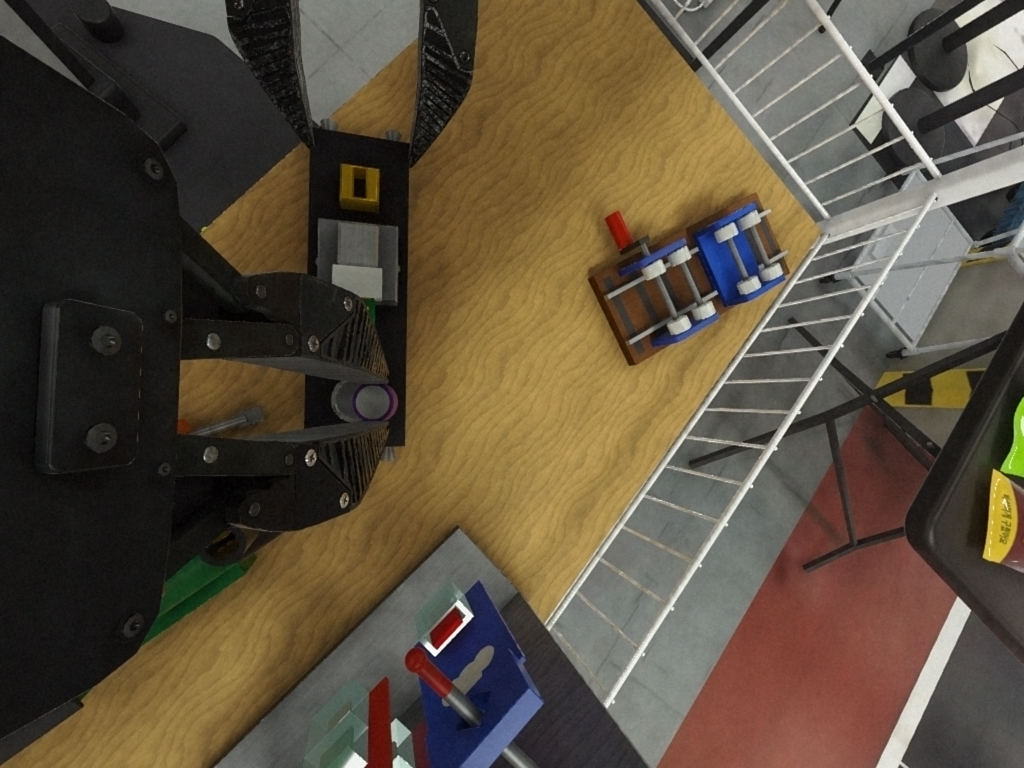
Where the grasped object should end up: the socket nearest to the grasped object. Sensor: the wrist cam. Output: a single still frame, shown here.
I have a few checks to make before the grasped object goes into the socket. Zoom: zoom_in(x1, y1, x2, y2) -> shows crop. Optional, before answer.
zoom_in(310, 310, 440, 440)
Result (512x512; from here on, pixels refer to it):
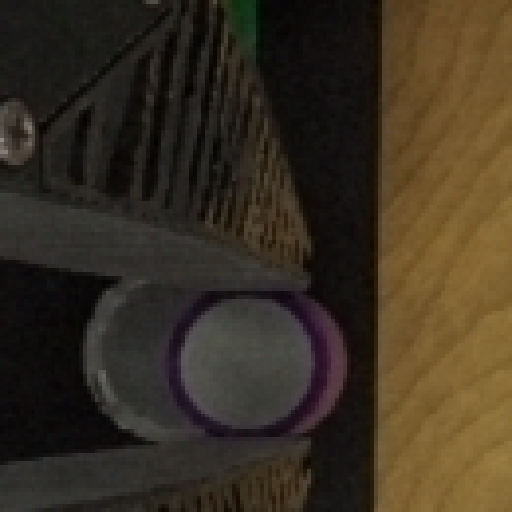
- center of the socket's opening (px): x=182, y=352
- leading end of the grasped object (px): x=269, y=363
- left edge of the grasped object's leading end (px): x=191, y=364
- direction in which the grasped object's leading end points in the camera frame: [-0.04, 0.05, 1.00]
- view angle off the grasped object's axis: 14°
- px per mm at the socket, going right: 8.5
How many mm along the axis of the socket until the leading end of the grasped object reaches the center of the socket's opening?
Hard to tell when looking along the axis: roughly 8 to 33 mm. A side view would help.
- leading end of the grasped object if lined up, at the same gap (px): x=177, y=354
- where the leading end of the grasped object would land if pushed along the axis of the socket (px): x=267, y=361
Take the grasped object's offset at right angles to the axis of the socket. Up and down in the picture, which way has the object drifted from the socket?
Down
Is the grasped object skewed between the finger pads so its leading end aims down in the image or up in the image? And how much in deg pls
0°
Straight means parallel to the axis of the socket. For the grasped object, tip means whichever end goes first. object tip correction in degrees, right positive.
-14
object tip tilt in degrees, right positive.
14
